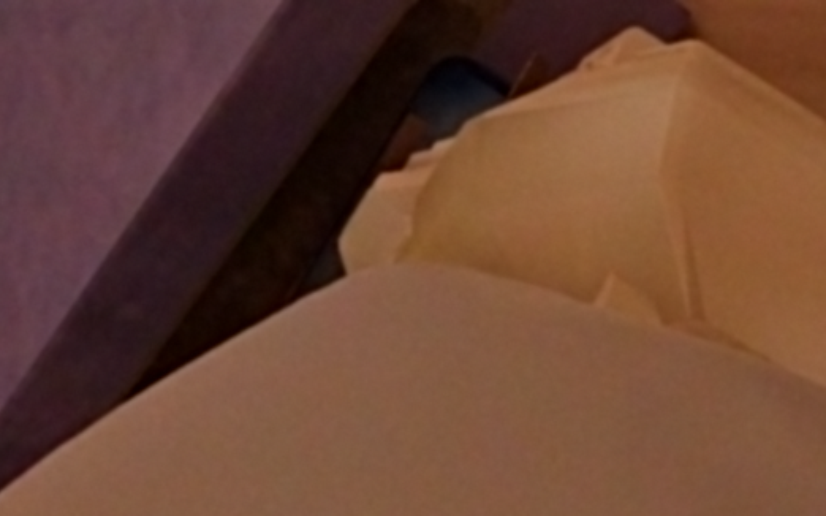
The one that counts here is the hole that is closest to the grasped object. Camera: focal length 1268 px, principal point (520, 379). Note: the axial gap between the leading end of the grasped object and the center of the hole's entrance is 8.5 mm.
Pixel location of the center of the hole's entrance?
(290, 234)

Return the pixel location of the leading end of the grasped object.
(316, 280)

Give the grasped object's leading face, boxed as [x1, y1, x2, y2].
[166, 47, 470, 492]

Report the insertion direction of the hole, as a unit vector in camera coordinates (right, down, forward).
[-0.69, -0.68, 0.22]

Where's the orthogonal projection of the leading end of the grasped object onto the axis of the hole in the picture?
(327, 271)

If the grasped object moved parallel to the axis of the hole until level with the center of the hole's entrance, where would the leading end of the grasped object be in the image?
(279, 242)

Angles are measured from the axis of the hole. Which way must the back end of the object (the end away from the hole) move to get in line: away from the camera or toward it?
Toward it

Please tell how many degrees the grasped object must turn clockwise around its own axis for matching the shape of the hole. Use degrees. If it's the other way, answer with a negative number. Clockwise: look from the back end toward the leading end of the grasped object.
-1
